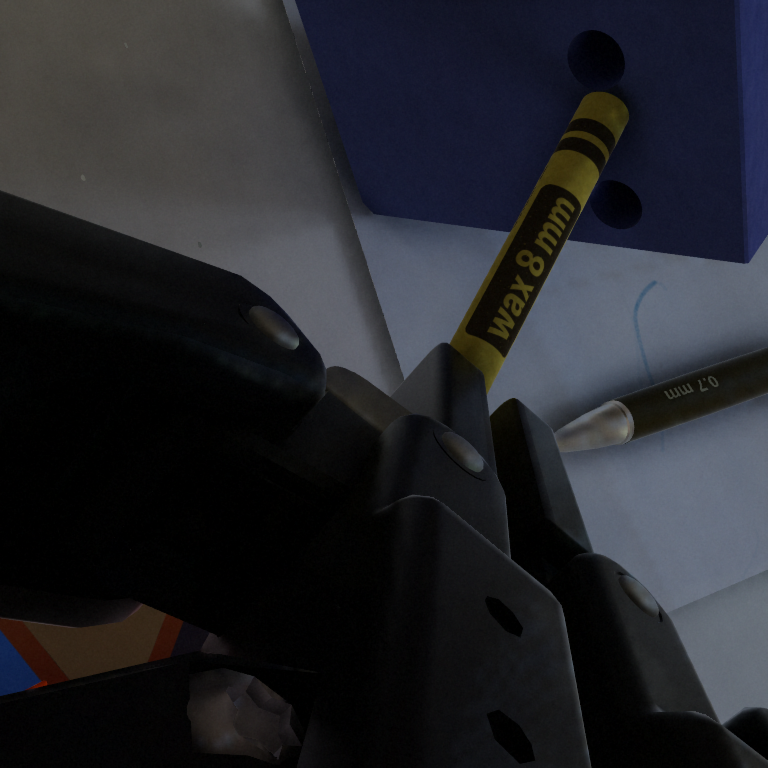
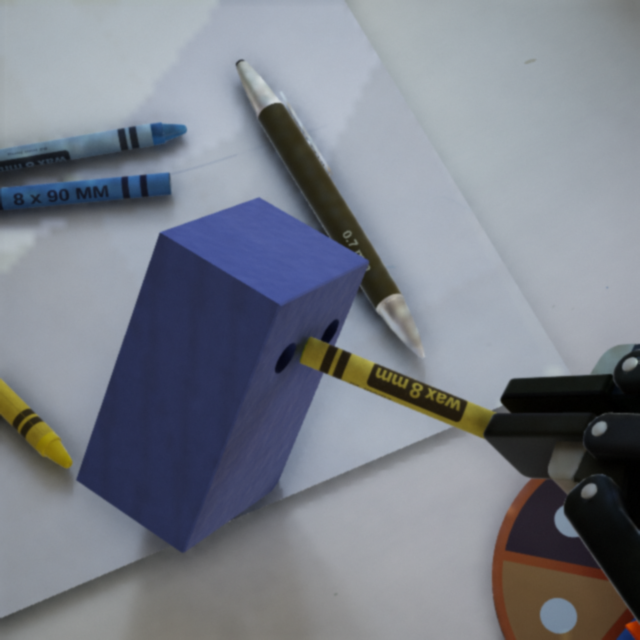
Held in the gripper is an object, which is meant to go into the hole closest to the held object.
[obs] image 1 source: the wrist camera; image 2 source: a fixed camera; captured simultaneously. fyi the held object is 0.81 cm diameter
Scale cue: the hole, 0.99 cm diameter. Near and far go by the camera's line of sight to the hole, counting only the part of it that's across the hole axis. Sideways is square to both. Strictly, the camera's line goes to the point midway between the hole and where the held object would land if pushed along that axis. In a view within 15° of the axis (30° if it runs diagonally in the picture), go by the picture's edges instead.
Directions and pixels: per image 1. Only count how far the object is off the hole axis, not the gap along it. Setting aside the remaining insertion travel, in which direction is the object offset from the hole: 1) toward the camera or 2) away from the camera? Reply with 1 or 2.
2

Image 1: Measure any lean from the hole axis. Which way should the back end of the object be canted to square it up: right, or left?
It should be canted left.

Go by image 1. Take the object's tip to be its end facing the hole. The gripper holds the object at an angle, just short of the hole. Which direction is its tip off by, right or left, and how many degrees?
Left, 13 degrees

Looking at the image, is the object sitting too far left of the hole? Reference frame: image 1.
No

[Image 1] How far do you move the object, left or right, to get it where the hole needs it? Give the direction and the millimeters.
7 mm left

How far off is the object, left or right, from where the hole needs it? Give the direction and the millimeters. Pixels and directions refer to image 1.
7 mm right

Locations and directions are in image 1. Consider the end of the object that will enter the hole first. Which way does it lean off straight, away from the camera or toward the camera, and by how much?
Toward the camera, 10°

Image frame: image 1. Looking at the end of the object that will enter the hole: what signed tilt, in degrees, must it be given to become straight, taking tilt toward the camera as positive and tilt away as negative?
-10°
